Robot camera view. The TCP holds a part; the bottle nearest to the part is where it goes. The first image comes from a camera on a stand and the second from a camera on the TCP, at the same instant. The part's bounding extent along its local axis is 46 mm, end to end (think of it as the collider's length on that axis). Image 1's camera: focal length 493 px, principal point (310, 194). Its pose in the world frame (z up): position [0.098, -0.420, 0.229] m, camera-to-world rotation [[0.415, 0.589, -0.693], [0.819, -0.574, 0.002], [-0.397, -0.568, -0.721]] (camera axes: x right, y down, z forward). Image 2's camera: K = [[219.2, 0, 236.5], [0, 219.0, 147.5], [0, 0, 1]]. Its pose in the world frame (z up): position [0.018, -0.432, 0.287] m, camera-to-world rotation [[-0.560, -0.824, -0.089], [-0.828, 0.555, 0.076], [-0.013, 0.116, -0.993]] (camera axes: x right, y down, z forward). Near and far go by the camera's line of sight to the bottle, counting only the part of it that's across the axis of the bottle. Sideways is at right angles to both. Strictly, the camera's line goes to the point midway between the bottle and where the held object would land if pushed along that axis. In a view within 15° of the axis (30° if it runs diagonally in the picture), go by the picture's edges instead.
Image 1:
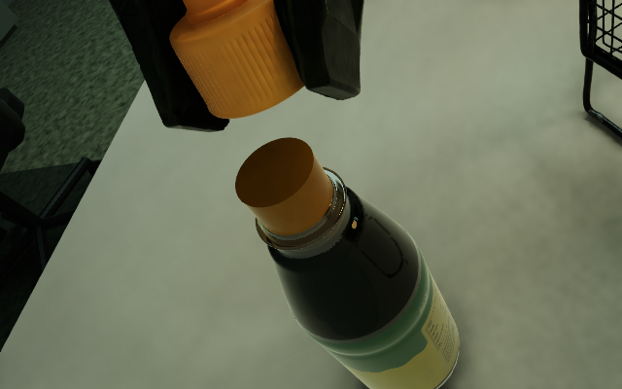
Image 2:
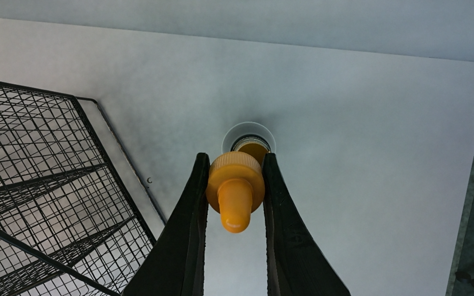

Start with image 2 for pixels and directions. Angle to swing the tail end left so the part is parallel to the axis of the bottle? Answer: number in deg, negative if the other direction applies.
+2

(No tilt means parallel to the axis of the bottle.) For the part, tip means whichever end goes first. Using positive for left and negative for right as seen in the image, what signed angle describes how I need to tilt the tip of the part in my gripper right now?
-2°

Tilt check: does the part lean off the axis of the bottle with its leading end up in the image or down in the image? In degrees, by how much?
Up, 10°

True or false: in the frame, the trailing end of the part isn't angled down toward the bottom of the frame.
False

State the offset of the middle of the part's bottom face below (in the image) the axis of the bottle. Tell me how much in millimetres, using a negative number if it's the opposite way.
+4

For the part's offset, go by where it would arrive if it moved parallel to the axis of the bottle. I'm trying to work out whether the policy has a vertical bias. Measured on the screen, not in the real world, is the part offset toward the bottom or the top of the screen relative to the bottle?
Bottom
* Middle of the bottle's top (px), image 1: (273, 171)
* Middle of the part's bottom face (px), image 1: (265, 78)
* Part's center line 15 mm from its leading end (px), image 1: (235, 23)
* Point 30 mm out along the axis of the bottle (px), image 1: (218, 97)
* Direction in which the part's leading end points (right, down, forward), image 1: [0.40, 0.69, 0.60]
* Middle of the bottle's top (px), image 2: (252, 160)
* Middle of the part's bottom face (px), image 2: (235, 176)
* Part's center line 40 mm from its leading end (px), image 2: (236, 217)
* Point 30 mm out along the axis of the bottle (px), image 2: (255, 170)
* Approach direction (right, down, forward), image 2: [0.01, -0.12, 0.99]
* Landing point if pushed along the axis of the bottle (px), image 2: (236, 167)
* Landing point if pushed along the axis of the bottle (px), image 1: (312, 152)
